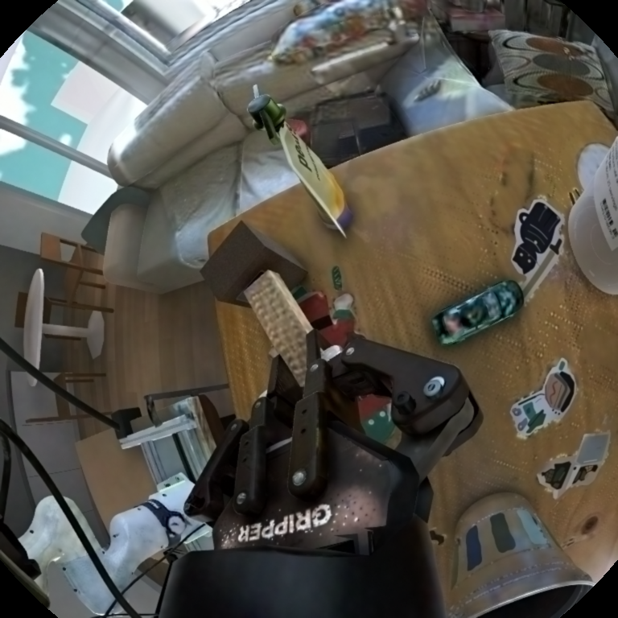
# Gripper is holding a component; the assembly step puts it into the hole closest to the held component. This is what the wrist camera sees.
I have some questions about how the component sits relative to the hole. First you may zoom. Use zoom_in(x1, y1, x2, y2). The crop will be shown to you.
zoom_in(190, 200, 350, 360)
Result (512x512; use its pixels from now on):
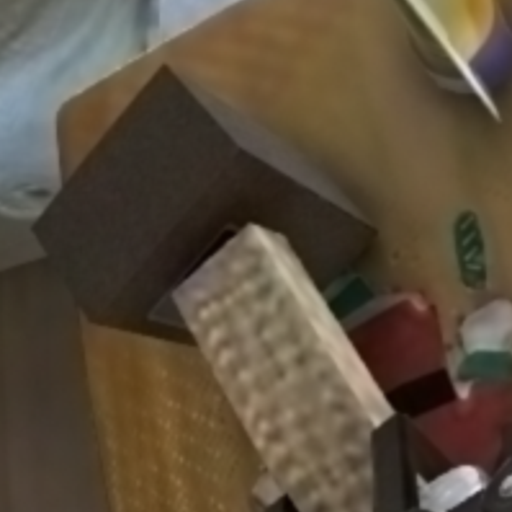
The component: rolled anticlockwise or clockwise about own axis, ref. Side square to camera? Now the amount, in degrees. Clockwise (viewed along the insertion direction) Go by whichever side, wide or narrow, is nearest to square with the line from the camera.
anticlockwise, 22.9°
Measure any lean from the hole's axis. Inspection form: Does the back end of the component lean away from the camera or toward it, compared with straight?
The back end leans 6.4° away from the camera.
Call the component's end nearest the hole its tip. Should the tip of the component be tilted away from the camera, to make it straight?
Yes
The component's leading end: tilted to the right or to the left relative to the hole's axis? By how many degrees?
right, 7.1°
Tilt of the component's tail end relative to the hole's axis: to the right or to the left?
left
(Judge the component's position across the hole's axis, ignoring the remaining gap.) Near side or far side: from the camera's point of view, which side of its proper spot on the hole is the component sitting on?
Near side
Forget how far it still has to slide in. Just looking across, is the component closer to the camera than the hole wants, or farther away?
closer
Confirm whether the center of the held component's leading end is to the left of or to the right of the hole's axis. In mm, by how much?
right, 5.3 mm
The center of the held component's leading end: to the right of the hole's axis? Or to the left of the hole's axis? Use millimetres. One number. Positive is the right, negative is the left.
5.3
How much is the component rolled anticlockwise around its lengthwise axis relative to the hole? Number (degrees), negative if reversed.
1.6
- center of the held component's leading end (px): (226, 263)
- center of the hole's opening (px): (209, 279)
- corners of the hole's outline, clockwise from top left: (226, 228), (266, 245), (194, 326), (150, 315)
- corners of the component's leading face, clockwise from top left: (168, 293), (249, 221), (284, 233), (206, 301)
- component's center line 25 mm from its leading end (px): (282, 357)
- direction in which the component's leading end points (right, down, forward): [-0.52, -0.81, 0.27]
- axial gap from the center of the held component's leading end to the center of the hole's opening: 7.1 mm
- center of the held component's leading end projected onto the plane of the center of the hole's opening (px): (209, 241)
